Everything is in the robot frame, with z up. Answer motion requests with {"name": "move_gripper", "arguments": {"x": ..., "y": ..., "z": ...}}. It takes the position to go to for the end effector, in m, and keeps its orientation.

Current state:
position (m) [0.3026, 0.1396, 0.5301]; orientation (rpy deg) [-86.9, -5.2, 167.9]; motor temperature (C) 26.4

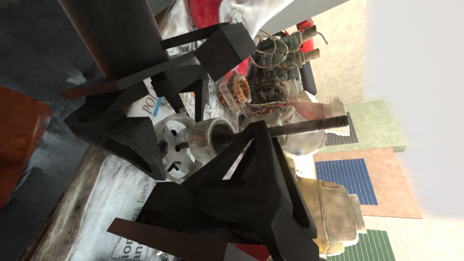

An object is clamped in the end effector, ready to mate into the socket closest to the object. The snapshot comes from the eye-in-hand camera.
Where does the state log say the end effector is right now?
[0.3026, 0.1396, 0.5301]

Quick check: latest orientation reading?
[-86.9, -5.2, 167.9]
